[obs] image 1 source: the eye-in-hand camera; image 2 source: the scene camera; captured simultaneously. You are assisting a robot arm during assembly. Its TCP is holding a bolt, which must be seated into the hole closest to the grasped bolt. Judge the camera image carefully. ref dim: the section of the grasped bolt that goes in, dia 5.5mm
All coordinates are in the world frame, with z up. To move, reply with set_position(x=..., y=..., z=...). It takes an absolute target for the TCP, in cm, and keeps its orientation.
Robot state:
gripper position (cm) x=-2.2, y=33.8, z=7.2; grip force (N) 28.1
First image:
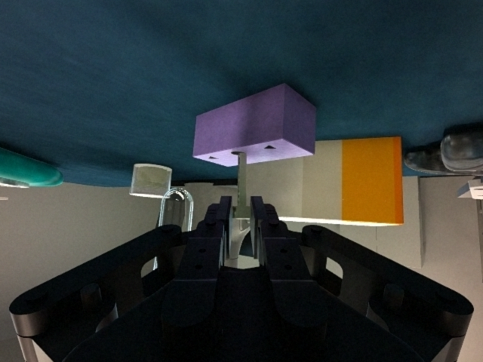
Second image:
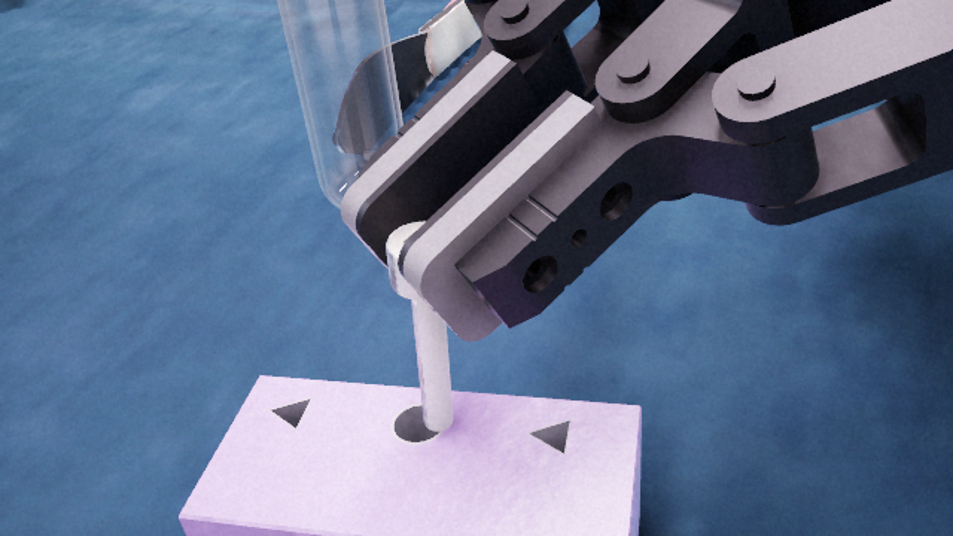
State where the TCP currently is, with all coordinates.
x=-2.2, y=33.8, z=7.2
